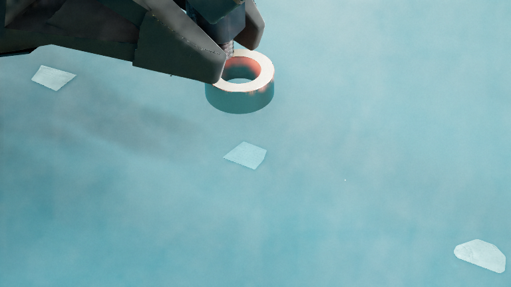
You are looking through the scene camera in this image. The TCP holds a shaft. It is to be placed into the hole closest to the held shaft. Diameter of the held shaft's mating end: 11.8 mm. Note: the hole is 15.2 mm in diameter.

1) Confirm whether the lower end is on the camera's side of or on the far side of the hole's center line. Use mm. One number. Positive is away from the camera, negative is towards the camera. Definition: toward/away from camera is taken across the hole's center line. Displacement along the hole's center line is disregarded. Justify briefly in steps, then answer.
Lower end at [218, 54], hole at [239, 69]
Gap along the axis ≈ 5.3 mm
Pushed straight in, it lands at [218, 66]
Its miss has a component of 4.1 px away from the camera
Scale that way ≈ 1.73 px/mm
Offset = 4.1 / 1.73 = 2.4 mm
Answer: +2.4
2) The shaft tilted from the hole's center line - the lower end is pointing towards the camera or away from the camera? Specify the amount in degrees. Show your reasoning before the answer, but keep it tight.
Lower end at [218, 54]
10 mm back along its center line: [217, 31]
If it were straight, that would be at [217, 31]
The difference has a component of 0.0 px towards the camera
At about 1.7 px/mm, that's 0.0 / 1.7 = 0.0 mm
Its upper end leans asin(0.0 / 10) = 0° that way
Answer: 0°
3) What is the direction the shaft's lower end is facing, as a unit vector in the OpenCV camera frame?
[0.00, 0.74, 0.67]
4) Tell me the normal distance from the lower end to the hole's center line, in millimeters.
7.6 mm
